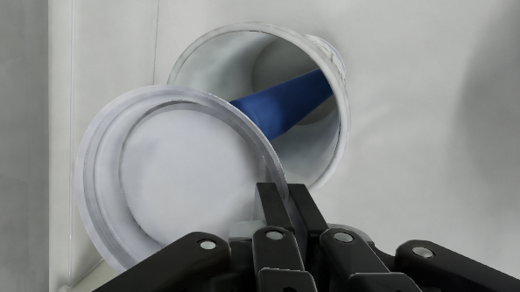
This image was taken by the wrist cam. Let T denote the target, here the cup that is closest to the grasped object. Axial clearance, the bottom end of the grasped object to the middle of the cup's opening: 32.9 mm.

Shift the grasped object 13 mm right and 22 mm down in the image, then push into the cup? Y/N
No. That move goes the wrong way. Tilt the grasped object's rear end 3° left and 2° down in the image, pivoting on its leading end. Shift the grasped object 13 mm right and 22 mm up in the image. Then slide it straight in.
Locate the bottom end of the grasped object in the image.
x=191, y=183
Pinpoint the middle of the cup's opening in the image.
x=246, y=119
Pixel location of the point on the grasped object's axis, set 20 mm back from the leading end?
x=172, y=200
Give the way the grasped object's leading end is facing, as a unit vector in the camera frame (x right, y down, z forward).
[0.38, -0.19, 0.91]
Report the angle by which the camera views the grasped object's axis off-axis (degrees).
30°
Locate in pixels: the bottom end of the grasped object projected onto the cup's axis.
x=221, y=139
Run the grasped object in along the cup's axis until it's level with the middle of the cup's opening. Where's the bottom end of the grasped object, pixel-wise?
x=219, y=158
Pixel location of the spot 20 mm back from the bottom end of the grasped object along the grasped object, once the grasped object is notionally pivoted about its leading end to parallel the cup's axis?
x=170, y=202
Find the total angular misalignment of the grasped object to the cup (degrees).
4°
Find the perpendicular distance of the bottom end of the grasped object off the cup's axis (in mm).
25 mm
